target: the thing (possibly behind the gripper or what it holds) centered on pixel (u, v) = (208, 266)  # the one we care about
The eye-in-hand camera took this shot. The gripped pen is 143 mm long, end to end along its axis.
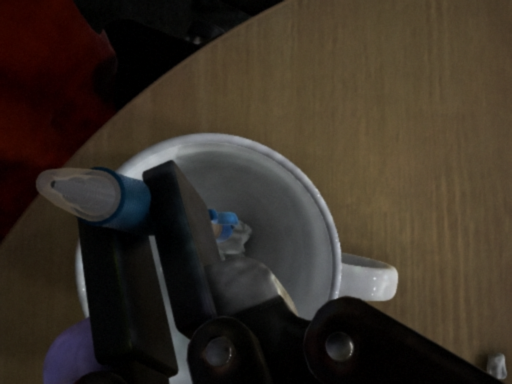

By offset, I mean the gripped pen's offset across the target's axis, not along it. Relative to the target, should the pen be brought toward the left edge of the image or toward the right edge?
It should be brought toward the left edge.

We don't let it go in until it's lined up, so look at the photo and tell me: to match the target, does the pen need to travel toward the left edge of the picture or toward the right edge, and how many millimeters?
Toward the left edge, 10 mm

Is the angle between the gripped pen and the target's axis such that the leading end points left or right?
Right

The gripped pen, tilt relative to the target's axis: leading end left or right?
Right

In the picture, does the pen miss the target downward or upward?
It misses upward in the picture.

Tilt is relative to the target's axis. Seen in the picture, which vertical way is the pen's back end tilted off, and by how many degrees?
Up, 7°

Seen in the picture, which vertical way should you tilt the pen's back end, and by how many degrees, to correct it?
Down, 7°

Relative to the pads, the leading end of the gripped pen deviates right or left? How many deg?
0 degrees
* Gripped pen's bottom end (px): (227, 231)
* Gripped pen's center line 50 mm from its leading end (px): (198, 224)
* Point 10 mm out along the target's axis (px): (206, 269)
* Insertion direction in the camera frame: [-0.01, 0.01, 1.00]
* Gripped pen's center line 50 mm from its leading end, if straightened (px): (220, 242)
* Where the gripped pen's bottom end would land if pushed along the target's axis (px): (230, 228)
